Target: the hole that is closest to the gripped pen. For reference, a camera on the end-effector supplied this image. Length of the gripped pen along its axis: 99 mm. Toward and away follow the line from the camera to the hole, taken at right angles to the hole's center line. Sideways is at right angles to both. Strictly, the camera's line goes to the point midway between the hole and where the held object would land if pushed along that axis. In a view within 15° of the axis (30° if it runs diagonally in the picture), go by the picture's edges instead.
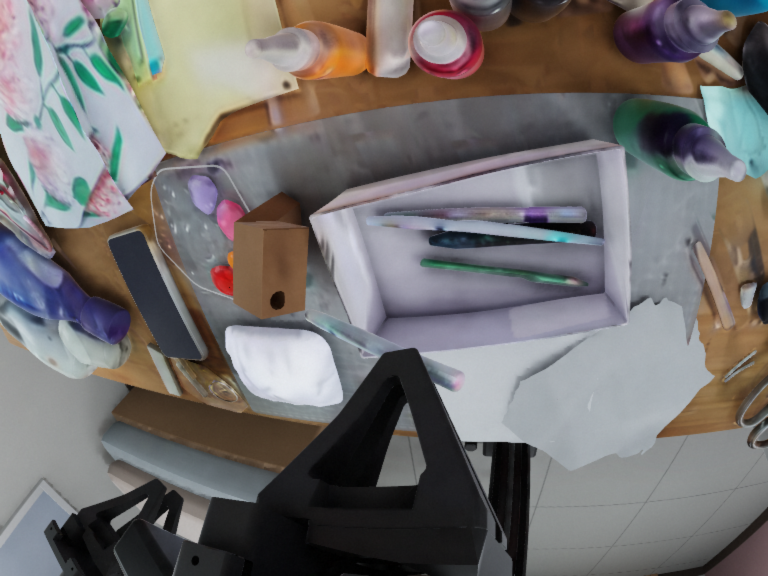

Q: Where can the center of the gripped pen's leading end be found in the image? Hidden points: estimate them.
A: [308, 313]
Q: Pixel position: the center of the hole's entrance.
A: [278, 300]
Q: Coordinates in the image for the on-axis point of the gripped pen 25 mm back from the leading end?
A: [336, 327]
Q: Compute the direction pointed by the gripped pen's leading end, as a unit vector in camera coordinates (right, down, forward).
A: [-0.69, -0.21, 0.69]
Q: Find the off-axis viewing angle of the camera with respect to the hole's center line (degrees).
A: 38
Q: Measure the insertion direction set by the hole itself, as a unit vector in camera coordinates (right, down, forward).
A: [-0.75, -0.24, 0.62]
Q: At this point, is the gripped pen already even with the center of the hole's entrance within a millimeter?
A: no
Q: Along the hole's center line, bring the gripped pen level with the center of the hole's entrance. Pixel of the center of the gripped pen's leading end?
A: [282, 301]
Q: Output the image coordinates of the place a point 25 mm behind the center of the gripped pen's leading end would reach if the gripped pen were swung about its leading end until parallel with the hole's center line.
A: [339, 328]
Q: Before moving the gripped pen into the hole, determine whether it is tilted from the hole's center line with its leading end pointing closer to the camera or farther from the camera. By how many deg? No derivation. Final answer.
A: 6° farther
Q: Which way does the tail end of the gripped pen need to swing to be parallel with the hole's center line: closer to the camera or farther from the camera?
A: farther
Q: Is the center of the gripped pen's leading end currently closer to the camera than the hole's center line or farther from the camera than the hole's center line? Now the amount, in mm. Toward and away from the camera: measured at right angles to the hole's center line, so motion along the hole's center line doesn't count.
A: 3.1 mm farther
